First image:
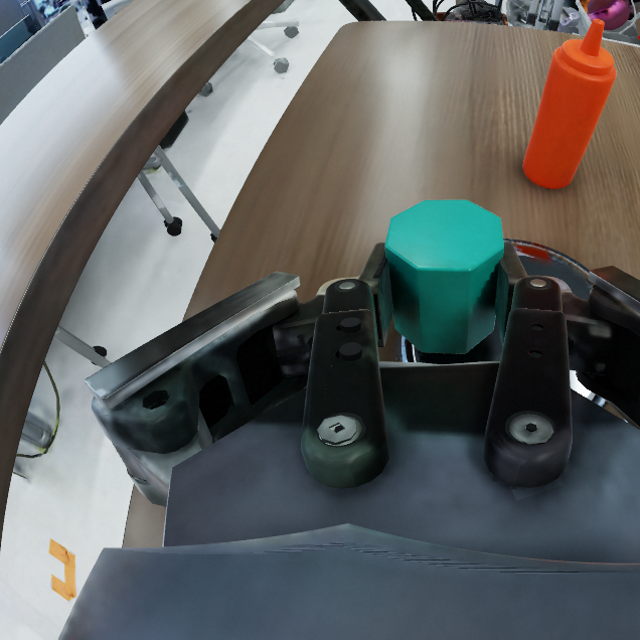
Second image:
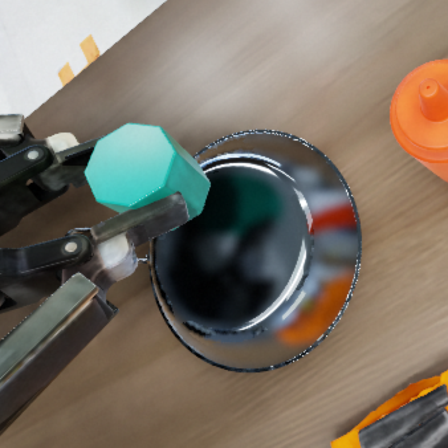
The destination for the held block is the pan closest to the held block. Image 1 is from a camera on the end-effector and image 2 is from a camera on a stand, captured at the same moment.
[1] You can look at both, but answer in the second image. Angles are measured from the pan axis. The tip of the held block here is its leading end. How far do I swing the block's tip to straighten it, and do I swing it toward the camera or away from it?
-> 11°, toward the camera
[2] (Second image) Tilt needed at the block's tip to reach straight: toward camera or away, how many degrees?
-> Toward, 11°
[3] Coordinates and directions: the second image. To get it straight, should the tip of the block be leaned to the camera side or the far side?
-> Lean it 11° to the camera side.
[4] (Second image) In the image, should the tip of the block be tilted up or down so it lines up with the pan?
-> up
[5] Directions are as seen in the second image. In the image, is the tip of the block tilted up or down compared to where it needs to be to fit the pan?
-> down
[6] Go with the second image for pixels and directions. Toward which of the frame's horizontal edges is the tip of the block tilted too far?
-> Toward the bottom edge
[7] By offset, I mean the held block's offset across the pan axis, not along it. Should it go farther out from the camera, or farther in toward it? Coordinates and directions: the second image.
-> Farther in toward the camera, 23.0 mm.
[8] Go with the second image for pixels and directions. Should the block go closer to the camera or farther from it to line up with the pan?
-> Closer
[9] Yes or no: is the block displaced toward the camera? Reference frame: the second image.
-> No
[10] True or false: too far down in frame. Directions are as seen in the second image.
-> False
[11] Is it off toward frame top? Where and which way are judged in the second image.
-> Yes
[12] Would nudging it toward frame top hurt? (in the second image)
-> Yes
